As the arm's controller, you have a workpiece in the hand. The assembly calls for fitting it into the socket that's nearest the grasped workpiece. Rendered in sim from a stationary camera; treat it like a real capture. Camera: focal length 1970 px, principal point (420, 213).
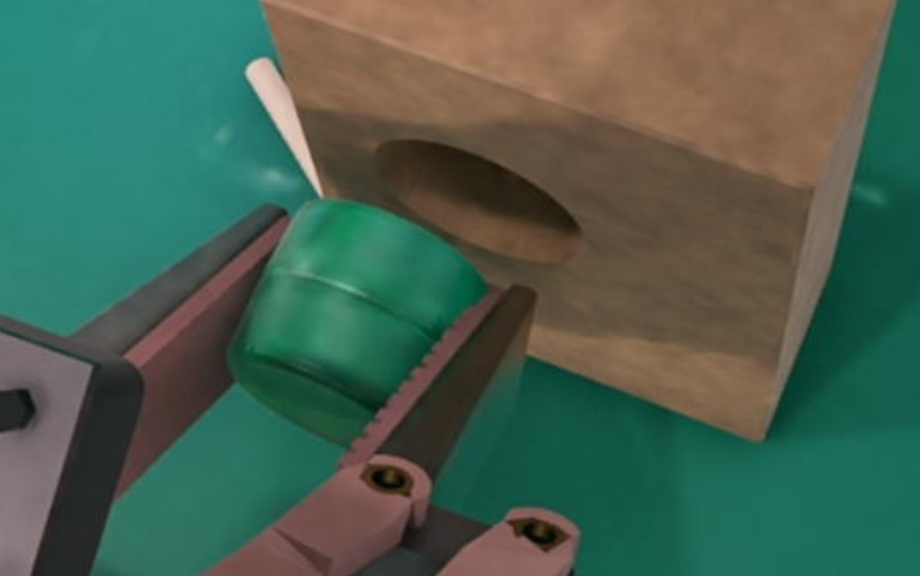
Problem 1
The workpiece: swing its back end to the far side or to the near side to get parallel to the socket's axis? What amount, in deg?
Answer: 0 degrees

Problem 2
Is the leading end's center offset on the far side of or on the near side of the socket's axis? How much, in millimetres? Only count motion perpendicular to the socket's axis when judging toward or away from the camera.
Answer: Far side, 5.5 mm

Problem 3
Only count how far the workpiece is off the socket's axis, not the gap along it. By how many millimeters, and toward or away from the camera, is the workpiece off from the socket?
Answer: 5.5 mm away from the camera.

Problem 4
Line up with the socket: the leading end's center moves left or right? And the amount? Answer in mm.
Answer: Right, 7.3 mm

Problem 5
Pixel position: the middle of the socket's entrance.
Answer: (477, 202)

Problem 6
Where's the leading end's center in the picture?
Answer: (397, 253)

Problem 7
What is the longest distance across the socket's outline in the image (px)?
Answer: 231 px

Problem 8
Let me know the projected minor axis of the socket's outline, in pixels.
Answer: 83 px

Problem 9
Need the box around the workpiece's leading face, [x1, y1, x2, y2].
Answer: [300, 194, 494, 309]

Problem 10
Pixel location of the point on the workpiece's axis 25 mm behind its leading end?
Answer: (322, 401)

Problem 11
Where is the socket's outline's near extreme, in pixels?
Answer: (497, 162)

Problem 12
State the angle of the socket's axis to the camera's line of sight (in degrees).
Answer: 69 degrees

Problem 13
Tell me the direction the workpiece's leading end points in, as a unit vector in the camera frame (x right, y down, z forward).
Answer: [0.42, -0.84, 0.35]

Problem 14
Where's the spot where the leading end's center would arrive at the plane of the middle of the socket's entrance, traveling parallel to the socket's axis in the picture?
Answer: (426, 193)

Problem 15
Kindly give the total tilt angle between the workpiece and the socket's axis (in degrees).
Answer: 1 degree
